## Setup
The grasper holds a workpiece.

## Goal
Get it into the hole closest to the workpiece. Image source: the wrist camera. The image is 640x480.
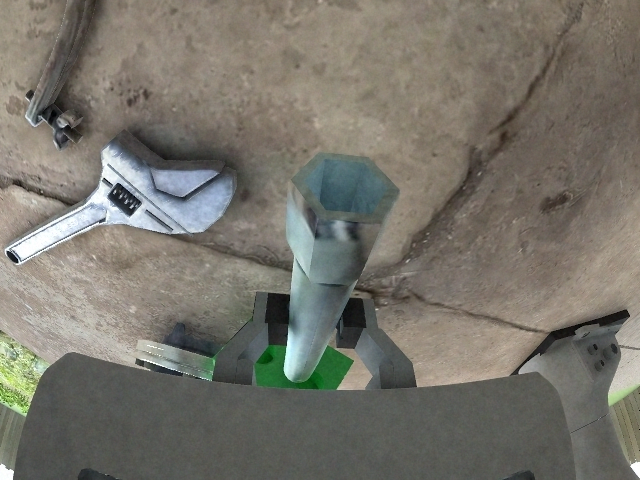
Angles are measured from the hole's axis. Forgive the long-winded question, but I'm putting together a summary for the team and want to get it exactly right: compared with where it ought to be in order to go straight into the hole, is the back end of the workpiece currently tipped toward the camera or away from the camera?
Toward
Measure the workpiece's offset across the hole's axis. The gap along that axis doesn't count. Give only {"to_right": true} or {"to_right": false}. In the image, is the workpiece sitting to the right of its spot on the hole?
{"to_right": false}
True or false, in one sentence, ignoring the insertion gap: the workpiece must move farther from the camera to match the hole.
False, it must not move farther from the camera.
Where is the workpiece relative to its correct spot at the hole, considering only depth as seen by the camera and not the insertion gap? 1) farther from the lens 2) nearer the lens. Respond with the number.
1
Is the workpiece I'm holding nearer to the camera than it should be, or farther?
It's farther than it should be.
